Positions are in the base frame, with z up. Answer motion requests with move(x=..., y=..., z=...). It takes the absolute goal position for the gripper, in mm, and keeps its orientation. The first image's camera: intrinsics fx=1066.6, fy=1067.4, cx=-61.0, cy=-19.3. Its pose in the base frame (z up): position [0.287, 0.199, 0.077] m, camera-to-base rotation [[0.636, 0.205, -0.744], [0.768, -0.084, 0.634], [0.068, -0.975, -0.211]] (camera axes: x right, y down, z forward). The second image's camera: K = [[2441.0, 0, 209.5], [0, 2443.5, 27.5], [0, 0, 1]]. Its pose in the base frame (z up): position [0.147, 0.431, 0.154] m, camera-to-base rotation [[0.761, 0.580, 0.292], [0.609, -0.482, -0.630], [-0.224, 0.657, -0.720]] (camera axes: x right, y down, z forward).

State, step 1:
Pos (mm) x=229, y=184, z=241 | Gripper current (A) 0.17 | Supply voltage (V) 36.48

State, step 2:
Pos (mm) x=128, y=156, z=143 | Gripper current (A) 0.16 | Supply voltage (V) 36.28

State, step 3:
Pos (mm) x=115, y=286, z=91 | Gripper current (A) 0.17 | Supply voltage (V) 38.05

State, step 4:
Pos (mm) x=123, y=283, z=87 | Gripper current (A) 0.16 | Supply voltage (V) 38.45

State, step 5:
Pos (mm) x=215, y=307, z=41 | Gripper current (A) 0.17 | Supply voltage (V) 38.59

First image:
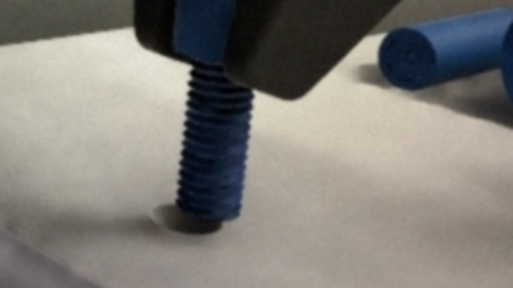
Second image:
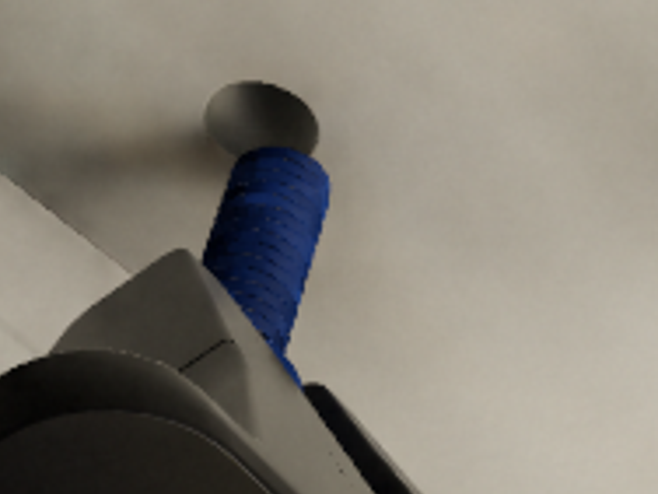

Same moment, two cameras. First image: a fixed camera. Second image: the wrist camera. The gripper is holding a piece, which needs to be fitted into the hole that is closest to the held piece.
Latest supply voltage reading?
38.59 V

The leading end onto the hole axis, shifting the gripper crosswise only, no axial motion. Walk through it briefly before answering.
Now at x=215, y=307, z=41
Move by x=-4, y=1, z=0
x: 215 - 4 = 211
y: 307 + 1 = 308
z: 41 + 0 = 41
Answer: move(x=211, y=308, z=41)

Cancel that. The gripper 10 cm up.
move(x=215, y=307, z=141)
